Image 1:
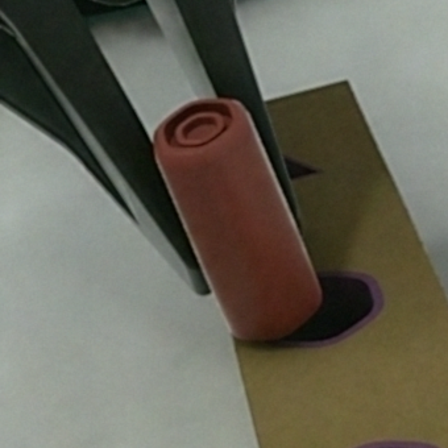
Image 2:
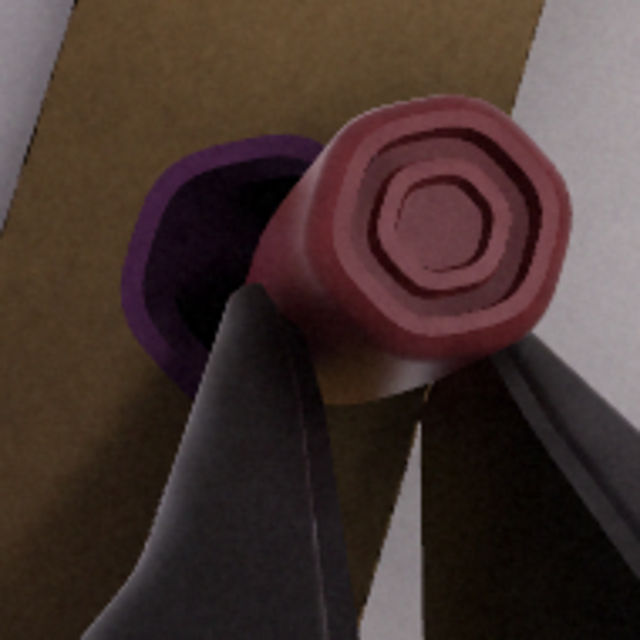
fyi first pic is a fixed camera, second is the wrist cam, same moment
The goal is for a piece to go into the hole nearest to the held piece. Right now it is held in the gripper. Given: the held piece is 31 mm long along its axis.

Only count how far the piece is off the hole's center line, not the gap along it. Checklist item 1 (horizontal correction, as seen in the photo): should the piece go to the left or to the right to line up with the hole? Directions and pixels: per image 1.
Right
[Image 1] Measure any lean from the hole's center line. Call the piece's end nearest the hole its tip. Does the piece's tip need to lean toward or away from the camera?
It needs to lean toward the camera.
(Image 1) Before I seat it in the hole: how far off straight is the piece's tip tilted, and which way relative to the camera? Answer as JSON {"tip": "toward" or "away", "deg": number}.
{"tip": "away", "deg": 8}
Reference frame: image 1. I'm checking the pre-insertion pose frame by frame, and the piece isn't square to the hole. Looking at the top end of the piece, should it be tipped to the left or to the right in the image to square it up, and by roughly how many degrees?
To the right, about 6°
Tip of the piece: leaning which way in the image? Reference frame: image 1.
Right
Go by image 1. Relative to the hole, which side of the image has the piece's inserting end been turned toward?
Right
